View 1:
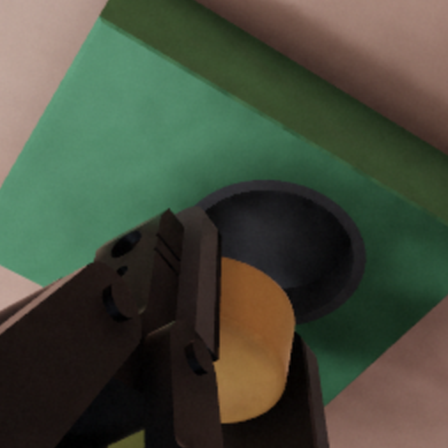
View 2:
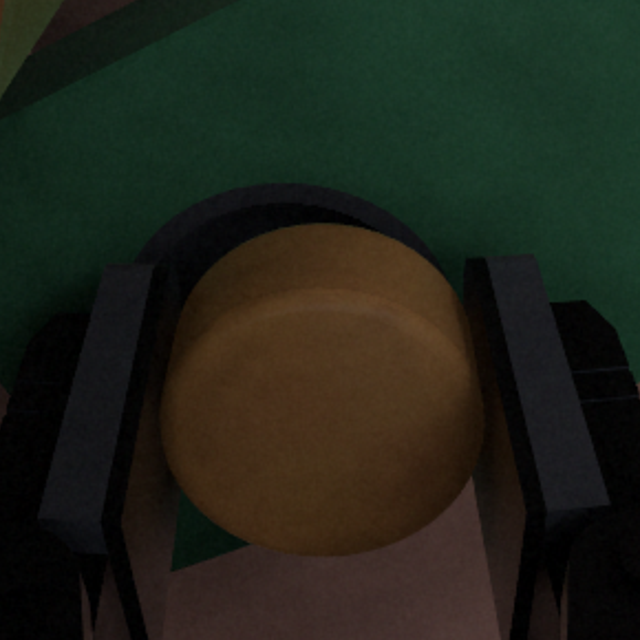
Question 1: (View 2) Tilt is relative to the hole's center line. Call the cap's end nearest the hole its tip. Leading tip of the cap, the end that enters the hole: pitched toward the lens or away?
Away
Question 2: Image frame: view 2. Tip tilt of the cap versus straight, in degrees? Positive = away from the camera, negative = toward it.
+4.7°
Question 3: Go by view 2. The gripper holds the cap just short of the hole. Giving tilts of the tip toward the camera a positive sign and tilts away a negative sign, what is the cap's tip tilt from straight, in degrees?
-4.7°
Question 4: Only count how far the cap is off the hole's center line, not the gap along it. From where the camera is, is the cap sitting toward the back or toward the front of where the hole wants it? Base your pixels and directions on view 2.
front
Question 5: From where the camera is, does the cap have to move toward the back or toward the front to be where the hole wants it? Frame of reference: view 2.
back
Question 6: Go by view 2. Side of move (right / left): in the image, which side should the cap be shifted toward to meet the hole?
Left
